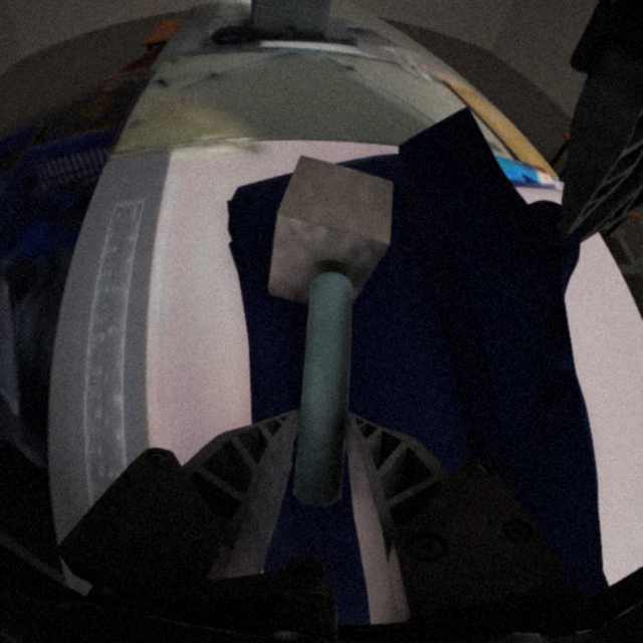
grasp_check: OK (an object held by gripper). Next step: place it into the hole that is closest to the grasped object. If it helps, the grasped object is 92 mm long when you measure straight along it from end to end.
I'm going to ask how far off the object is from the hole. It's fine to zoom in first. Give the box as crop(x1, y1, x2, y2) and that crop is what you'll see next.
crop(210, 220, 440, 450)
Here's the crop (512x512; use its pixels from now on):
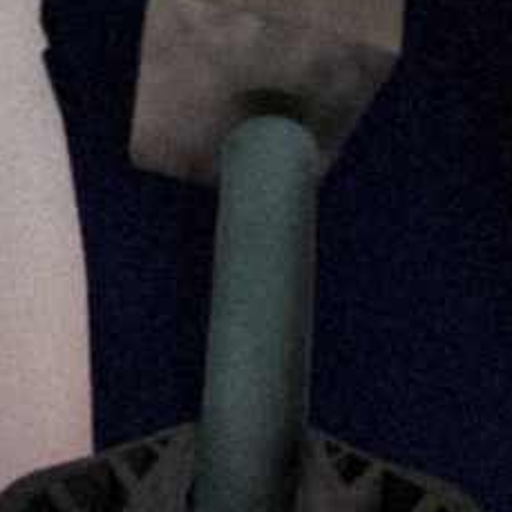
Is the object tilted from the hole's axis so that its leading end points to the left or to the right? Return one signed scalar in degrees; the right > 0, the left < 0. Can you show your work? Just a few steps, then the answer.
Leading end at (271, 129)
50 mm back along its center line: (254, 389)
If it were straight, that would be at (222, 378)
The difference has a component of 34.7 px to the right
At about 5.93 px/mm, that's 34.7 / 5.93 = 5.9 mm
Its back end leans asin(5.9 / 50) = 7° that way, so its leading end points to the left
So: -7
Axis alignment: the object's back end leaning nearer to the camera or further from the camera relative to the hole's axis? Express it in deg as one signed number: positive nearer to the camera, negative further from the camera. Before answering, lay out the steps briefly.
If it were straight, the object would be seen about 56° from end-on
It's seen about 62° from end-on
Its back end leans 62 - 56 = 6° further from the camera, so its leading end points nearer to the camera
So: -6
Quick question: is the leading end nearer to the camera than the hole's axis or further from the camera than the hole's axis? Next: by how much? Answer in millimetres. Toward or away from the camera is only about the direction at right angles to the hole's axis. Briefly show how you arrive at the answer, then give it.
Leading end at (271, 129), hole at (273, 117)
Gap along the axis ≈ 1.3 mm
Pushed straight in, it lands at (272, 124)
Its miss has a component of 6.5 px further from the camera
Scale that way ≈ 2.95 px/mm
Offset = 6.5 / 2.95 = 2.2 mm
So: 2.2 mm further
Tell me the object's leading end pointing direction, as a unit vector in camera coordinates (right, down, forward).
[0.07, -0.94, 0.34]
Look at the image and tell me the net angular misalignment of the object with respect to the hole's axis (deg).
9
